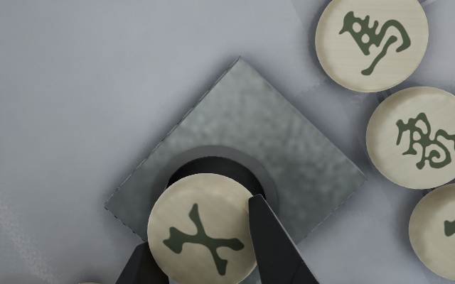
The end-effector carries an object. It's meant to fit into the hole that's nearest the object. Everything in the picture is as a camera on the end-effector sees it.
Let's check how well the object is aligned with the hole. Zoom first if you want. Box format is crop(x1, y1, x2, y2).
crop(90, 64, 310, 284)
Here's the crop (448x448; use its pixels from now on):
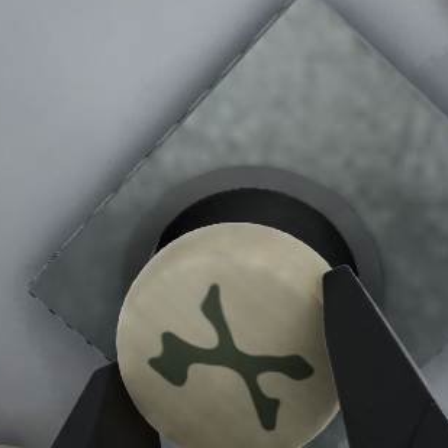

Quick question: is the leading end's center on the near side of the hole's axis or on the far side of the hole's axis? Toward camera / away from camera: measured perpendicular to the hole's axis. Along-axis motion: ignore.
near side

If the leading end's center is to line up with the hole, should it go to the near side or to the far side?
far side

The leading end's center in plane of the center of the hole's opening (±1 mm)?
no

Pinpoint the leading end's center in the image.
(245, 323)

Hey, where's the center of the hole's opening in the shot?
(252, 291)

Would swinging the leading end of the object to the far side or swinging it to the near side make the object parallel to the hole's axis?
far side

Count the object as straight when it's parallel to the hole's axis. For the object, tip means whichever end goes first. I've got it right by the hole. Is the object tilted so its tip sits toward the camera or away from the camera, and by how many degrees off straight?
Tip toward the camera, 1.8°

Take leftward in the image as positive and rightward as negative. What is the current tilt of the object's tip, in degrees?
-6.0°

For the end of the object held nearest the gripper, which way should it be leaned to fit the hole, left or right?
right

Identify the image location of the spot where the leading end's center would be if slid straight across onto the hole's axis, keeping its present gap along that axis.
(243, 332)

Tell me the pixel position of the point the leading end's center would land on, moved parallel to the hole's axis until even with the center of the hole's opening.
(254, 283)

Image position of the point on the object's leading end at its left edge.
(141, 297)

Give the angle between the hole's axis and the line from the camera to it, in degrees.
22.2
